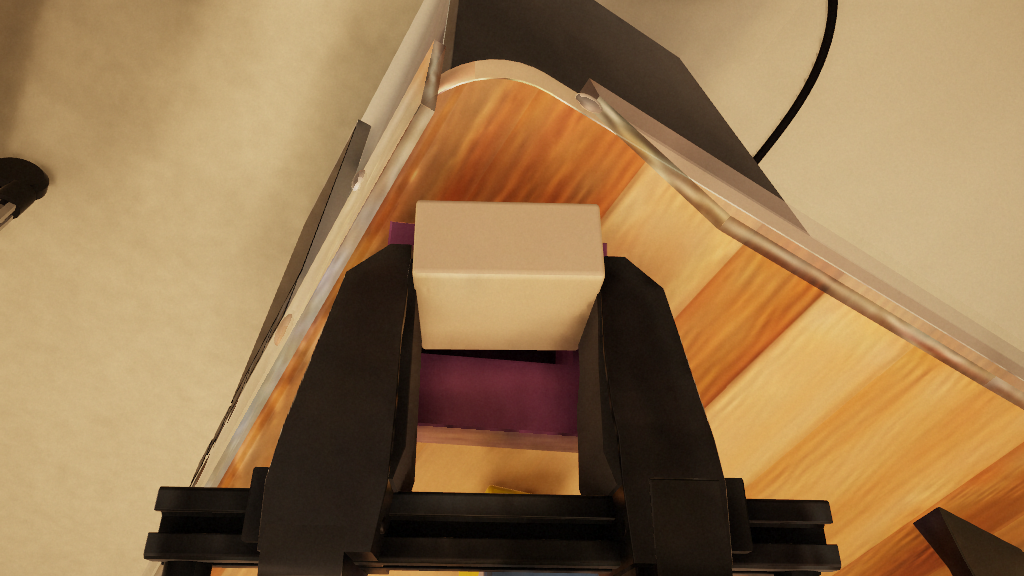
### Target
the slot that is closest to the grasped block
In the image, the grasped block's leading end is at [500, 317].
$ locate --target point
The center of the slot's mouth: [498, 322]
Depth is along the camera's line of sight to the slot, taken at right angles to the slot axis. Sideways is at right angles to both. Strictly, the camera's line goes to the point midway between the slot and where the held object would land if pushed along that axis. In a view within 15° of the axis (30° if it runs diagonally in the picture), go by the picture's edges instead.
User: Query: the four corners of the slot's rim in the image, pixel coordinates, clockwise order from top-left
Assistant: [424, 280], [574, 294], [572, 365], [417, 352]

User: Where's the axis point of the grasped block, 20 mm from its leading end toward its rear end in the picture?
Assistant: [505, 269]

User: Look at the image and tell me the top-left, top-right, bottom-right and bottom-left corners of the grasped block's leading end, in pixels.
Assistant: [424, 284], [574, 286], [578, 352], [421, 350]

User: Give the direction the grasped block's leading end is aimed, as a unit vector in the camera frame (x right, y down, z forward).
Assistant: [-0.06, 0.45, 0.89]

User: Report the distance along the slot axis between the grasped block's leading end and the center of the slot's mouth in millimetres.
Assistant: 2.7 mm

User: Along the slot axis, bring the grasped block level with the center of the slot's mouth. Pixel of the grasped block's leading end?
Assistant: [498, 322]

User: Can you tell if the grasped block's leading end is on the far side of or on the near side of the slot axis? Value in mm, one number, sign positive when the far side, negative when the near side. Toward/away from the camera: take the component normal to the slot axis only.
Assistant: 0.2

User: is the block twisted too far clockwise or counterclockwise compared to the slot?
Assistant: counterclockwise

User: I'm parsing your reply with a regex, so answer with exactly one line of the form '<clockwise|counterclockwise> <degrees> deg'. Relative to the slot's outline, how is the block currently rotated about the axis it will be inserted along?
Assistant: counterclockwise 3 deg

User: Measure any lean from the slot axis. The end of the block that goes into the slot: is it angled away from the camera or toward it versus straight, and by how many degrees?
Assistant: Toward the camera, 5°

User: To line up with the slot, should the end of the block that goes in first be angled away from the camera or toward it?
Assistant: away

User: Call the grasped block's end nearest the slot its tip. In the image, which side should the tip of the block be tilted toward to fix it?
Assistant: Left

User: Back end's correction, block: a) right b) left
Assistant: a

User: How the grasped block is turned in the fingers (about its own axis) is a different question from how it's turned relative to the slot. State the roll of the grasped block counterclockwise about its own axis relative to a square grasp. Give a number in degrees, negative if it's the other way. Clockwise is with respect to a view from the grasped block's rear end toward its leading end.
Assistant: 1

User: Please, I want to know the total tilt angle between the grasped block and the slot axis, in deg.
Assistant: 8°
